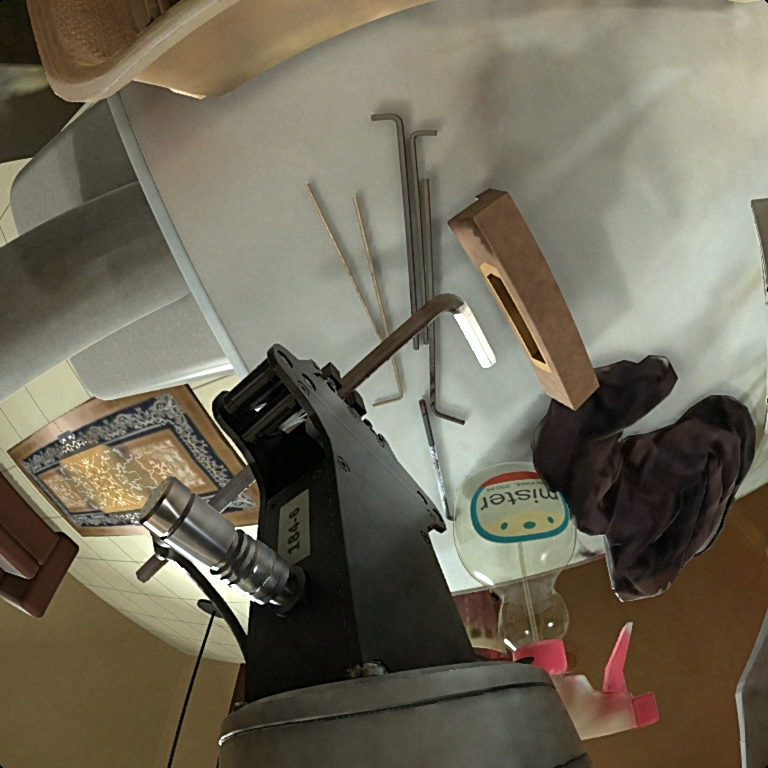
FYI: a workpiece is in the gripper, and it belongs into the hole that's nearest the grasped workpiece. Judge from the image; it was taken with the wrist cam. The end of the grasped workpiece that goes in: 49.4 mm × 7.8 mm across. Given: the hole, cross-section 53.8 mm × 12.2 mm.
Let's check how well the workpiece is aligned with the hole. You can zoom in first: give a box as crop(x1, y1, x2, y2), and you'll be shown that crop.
crop(350, 150, 630, 430)
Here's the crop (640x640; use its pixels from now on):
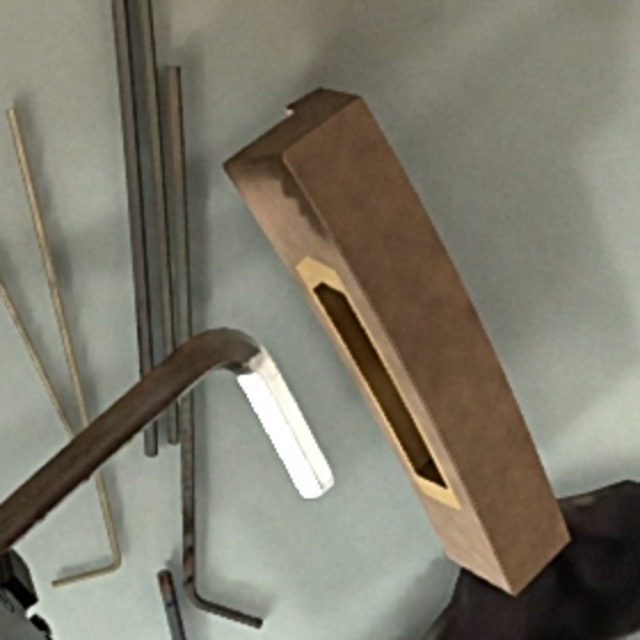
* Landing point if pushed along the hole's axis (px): (323, 361)
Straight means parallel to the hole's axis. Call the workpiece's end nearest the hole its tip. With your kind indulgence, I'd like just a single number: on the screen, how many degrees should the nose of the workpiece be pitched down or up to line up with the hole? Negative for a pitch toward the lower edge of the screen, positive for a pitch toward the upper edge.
-2°
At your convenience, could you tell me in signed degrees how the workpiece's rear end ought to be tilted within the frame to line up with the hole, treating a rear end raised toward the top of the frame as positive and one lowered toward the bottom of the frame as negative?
+2°
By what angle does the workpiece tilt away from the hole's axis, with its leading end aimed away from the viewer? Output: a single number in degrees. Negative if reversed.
+4
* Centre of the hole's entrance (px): (382, 388)
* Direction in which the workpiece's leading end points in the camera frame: [0.74, -0.67, 0.07]
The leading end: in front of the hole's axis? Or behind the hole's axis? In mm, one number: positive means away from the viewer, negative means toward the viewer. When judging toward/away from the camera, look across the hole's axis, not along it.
+17.7
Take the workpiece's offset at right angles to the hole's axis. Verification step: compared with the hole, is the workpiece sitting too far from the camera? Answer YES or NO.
YES
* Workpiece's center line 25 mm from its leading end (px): (211, 461)
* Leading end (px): (289, 389)
